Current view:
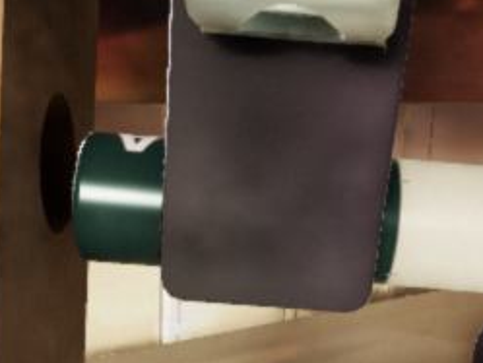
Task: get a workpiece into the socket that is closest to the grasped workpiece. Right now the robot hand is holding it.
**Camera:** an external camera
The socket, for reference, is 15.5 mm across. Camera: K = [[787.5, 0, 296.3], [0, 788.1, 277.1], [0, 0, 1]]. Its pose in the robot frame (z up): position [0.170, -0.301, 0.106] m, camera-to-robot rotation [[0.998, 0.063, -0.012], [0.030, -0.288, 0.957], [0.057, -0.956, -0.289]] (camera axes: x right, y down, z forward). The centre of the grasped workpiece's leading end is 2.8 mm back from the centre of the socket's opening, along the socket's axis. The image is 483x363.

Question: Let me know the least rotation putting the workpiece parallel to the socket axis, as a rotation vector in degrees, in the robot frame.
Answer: [0, -2, 0]

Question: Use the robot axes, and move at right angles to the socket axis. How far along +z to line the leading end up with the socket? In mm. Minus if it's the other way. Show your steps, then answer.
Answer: Move toward the bottom of the picture ≈ -3.3 mm, along [0.01, -0.18, -0.98]
Move to the far side ≈ 1.5 mm, along [-0.07, 0.98, -0.18]
z: -3.3 × -0.98 + 1.5 × -0.18 = 3.0 mm
=> 3.0

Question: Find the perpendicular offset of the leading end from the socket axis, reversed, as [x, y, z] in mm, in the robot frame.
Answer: [-0.1, 2.1, 2.9]

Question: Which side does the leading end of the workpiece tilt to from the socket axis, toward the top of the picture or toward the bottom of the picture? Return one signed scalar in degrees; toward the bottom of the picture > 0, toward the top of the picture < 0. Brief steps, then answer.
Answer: Leading end at (81, 195)
30 mm back along its center line: (352, 218)
If it were straight, that would be at (353, 208)
The difference has a component of 9.7 px toward the bottom of the picture
At about 8.98 px/mm, that's 9.7 / 8.98 = 1.1 mm
Its rear end leans asin(1.1 / 30) = 2° that way, so its leading end points toward the top of the picture
=> -2

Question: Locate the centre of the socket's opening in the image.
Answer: (59, 164)

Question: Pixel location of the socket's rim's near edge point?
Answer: (39, 162)

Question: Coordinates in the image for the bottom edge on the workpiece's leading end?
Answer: (77, 260)

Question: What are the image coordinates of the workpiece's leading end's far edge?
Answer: (94, 195)

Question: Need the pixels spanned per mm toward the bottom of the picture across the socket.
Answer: 9.1

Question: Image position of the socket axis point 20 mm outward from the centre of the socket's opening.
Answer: (239, 173)

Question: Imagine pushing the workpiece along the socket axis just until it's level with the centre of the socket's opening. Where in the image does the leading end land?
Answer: (55, 194)

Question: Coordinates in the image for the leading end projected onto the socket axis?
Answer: (84, 166)
